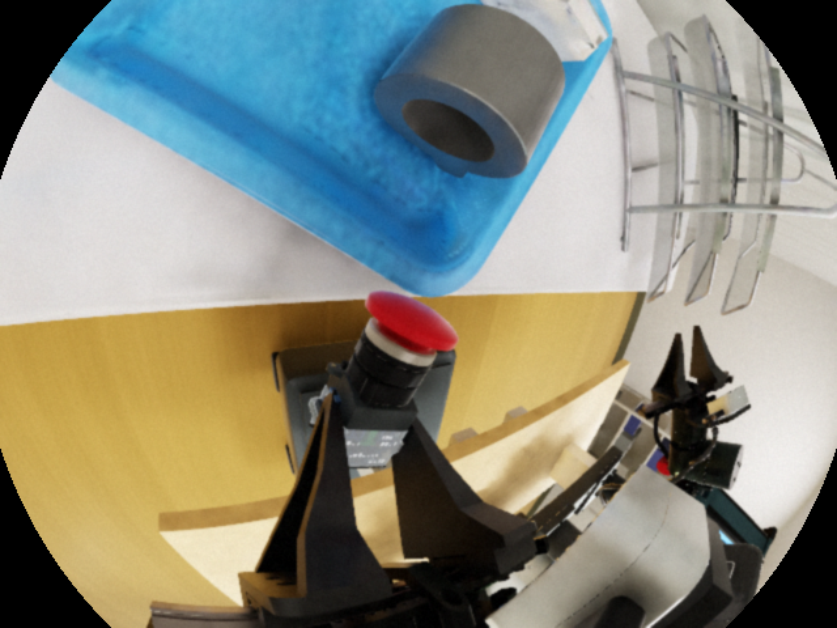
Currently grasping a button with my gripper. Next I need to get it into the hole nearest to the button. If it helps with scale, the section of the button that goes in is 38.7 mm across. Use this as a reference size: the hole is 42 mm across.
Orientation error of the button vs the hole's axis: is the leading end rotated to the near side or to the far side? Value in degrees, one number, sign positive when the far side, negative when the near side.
-5
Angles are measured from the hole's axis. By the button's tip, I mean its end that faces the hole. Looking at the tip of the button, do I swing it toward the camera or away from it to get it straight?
Away
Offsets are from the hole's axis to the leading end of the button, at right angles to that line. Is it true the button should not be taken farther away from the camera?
No
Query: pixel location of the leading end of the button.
x=419, y=305
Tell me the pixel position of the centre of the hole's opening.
x=447, y=132
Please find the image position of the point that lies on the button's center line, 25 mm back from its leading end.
x=391, y=359
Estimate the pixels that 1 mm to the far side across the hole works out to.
1.0
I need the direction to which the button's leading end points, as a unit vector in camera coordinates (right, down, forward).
[0.46, -0.86, -0.21]
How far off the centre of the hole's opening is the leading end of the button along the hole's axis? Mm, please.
68 mm
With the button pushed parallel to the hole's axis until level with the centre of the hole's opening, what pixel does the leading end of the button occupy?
x=499, y=158
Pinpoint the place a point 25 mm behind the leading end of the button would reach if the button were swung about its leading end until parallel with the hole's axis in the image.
x=390, y=361
